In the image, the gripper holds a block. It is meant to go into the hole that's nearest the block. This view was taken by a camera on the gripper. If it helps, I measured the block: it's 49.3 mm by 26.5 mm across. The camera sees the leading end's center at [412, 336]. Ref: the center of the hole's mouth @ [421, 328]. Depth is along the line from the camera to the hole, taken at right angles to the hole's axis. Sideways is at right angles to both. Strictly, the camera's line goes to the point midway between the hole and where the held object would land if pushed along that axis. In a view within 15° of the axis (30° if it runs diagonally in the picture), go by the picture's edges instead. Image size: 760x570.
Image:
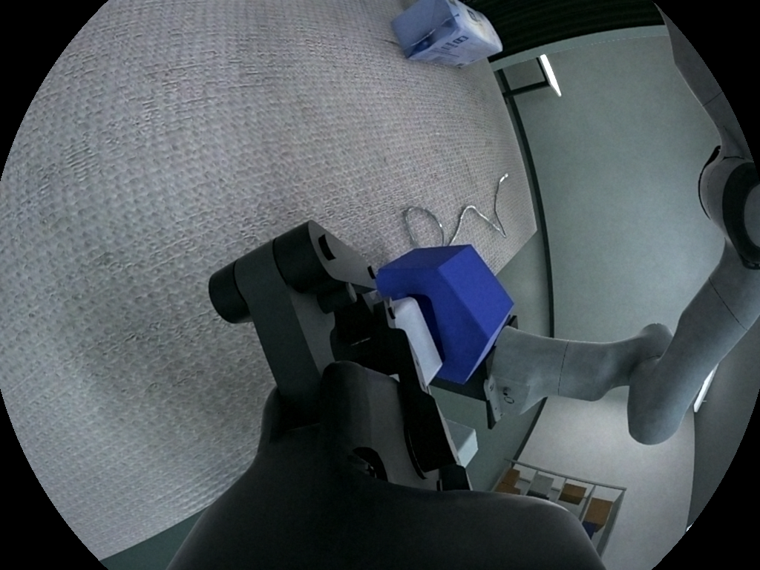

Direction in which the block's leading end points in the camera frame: [0.57, -0.36, 0.74]
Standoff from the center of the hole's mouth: 11 mm
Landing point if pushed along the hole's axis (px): [423, 326]
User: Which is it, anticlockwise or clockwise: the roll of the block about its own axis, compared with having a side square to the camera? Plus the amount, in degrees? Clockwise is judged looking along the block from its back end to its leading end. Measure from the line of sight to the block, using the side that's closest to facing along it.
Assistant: 29.0° clockwise
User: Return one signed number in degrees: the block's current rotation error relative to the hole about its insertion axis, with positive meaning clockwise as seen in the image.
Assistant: -11.5
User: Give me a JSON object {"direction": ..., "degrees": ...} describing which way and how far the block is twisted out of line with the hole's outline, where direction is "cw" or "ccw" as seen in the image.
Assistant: {"direction": "ccw", "degrees": 11.5}
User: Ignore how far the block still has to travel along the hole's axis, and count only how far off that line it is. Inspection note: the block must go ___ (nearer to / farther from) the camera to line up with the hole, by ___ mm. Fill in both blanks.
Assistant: Farther from, 3 mm
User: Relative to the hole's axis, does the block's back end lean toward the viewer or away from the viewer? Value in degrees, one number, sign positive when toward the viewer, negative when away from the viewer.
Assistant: +10.5
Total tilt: 10.9°
